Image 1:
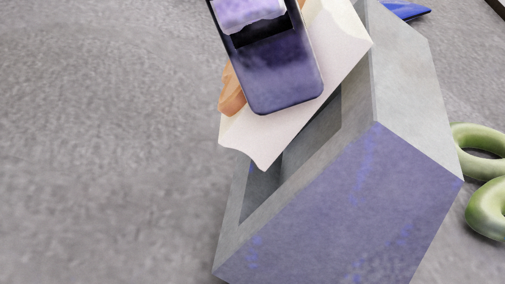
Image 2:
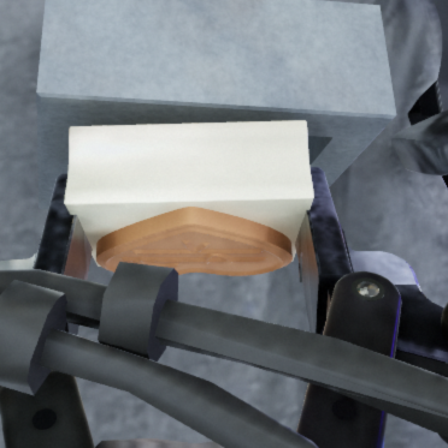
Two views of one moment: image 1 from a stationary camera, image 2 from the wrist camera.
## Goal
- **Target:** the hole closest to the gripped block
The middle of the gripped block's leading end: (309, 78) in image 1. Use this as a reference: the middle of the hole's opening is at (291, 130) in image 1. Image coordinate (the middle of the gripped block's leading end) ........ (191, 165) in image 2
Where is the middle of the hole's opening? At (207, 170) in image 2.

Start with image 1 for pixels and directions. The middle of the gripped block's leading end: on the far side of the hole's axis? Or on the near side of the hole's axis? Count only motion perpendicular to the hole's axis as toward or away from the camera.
near side
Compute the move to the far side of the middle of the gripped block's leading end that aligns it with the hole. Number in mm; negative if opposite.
1
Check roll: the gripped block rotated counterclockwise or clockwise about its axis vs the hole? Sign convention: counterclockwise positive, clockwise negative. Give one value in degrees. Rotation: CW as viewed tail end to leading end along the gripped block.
11
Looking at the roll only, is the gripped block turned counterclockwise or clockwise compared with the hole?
counterclockwise
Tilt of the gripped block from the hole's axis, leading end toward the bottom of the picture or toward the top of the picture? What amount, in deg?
0°
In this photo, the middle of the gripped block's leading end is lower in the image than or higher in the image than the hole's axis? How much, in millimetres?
18 mm higher
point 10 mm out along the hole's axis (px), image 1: (267, 115)
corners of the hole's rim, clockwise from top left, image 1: (341, 40), (341, 127), (237, 226), (256, 132)
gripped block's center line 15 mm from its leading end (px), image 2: (192, 225)
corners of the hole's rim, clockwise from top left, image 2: (117, 124), (333, 137), (277, 205), (103, 197)
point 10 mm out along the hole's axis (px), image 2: (208, 206)
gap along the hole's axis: 5 mm
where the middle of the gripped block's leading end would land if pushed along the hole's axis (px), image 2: (190, 145)
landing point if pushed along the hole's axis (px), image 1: (321, 87)
